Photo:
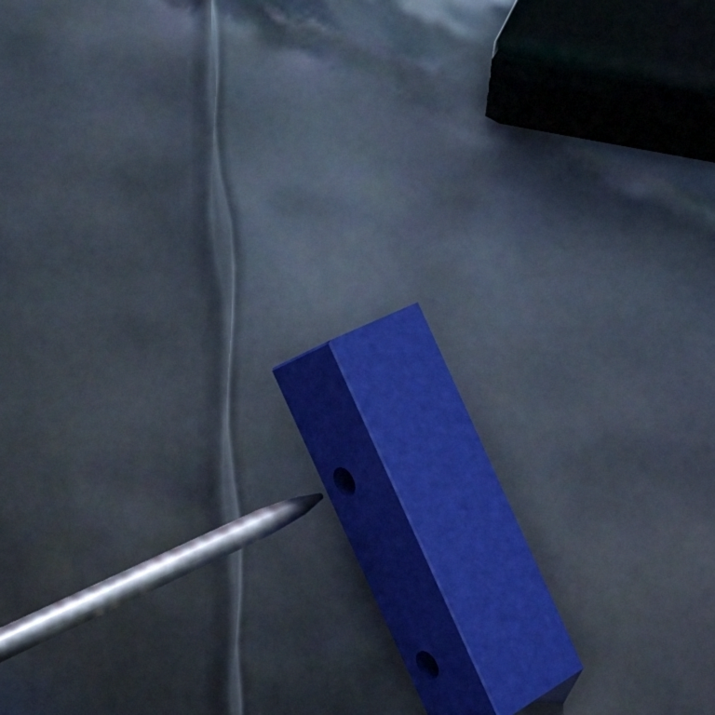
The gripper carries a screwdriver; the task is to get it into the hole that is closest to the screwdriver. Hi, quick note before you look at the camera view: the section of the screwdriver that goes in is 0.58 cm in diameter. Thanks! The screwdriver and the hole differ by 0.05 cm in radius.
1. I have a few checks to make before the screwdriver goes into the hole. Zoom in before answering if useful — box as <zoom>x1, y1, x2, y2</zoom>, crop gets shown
<zoom>230, 420, 380, 570</zoom>
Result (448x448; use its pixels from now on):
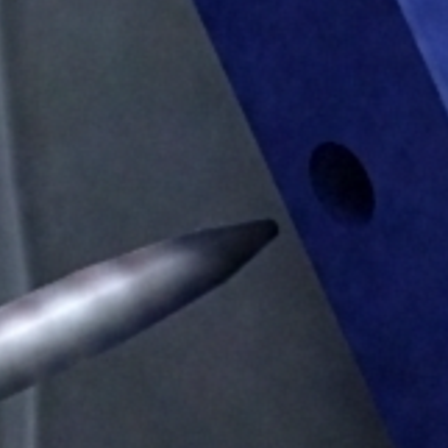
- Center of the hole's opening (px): (341, 185)
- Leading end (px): (272, 227)
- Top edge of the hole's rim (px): (320, 143)
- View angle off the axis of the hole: 54°
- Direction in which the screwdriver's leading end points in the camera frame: [0.72, -0.30, 0.63]
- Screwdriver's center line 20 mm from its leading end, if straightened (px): (57, 335)
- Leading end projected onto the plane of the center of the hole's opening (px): (332, 197)
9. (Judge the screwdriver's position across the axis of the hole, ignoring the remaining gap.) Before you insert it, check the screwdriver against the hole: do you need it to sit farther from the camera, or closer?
Closer
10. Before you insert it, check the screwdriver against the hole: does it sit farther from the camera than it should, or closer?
Farther
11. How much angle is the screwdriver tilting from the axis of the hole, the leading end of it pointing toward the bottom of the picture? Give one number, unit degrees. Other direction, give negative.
1
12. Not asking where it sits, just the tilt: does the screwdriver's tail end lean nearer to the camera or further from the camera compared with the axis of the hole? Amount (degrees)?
Nearer, 1°
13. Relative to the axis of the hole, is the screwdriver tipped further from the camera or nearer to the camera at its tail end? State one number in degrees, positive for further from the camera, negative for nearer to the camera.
-1
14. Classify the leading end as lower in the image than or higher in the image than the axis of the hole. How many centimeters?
Lower, 0.04 cm
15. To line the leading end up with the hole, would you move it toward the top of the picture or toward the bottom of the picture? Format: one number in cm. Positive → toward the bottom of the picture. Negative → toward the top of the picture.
-0.04
